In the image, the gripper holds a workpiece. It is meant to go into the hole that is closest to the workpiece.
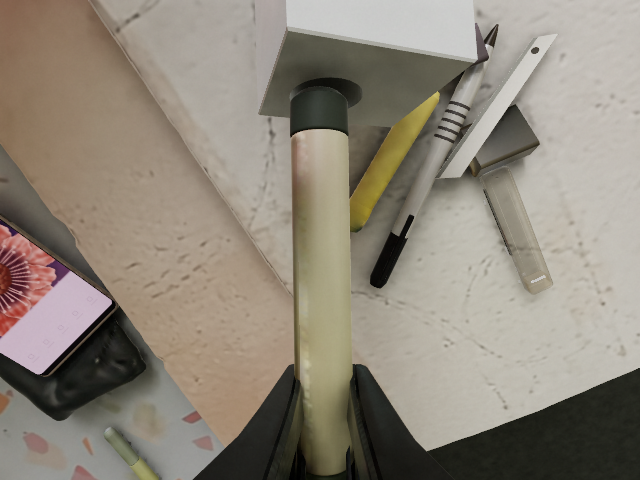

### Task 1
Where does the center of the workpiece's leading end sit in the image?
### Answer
(318, 95)
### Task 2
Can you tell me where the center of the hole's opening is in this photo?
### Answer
(326, 97)
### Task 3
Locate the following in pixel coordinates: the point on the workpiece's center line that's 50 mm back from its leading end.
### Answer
(321, 289)
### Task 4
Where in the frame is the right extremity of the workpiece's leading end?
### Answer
(345, 94)
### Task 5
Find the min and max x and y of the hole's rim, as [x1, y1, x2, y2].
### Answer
[289, 77, 362, 113]
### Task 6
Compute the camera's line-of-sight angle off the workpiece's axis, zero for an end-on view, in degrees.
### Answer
66.7 deg
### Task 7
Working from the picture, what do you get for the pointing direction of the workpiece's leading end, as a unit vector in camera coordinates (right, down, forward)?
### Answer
[-0.02, -1.00, 0.02]
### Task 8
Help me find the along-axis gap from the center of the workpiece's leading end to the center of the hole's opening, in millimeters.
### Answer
4 mm
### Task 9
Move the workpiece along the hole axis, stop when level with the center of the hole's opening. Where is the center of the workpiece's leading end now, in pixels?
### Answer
(318, 80)
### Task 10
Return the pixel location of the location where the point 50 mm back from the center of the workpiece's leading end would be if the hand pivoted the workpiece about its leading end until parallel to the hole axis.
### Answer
(326, 290)
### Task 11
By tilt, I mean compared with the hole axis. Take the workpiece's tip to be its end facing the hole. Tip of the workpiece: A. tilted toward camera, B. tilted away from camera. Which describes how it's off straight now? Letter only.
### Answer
A
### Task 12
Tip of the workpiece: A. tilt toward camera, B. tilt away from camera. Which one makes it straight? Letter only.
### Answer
B
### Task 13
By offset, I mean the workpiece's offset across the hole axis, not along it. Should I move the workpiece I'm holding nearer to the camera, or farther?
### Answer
I should move it farther.
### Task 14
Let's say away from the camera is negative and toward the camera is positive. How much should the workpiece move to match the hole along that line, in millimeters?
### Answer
-9 mm
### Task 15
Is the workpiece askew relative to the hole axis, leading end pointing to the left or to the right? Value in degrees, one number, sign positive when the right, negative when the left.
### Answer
1.5
